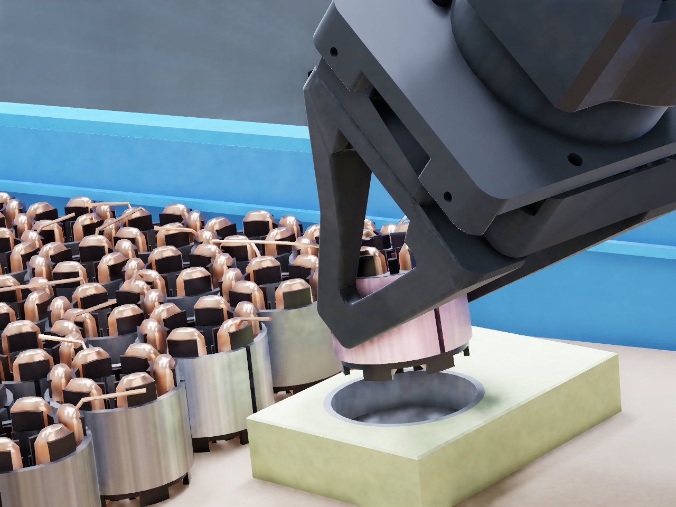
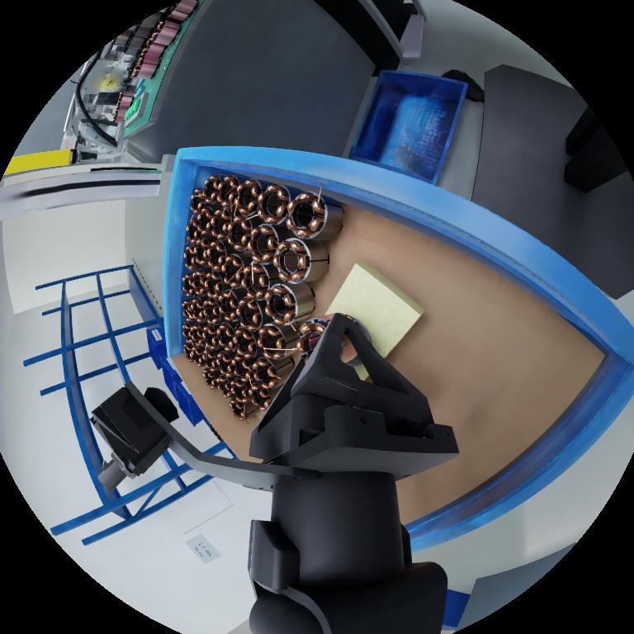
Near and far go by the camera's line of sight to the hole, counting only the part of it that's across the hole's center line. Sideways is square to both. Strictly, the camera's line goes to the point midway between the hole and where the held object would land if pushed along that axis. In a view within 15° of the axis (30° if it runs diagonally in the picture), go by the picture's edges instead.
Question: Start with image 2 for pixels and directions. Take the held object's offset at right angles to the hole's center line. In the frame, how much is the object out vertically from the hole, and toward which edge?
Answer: 5.4 mm, toward the top edge

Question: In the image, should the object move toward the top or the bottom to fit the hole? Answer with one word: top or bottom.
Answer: bottom

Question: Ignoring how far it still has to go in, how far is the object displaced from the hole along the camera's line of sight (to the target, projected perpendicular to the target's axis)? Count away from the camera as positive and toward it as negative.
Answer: -4.8 mm

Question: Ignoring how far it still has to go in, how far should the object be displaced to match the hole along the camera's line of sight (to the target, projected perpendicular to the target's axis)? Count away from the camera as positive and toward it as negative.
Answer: +4.8 mm

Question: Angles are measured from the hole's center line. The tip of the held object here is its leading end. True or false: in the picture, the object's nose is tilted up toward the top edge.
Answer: False

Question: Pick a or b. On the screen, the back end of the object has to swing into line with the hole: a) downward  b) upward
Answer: a
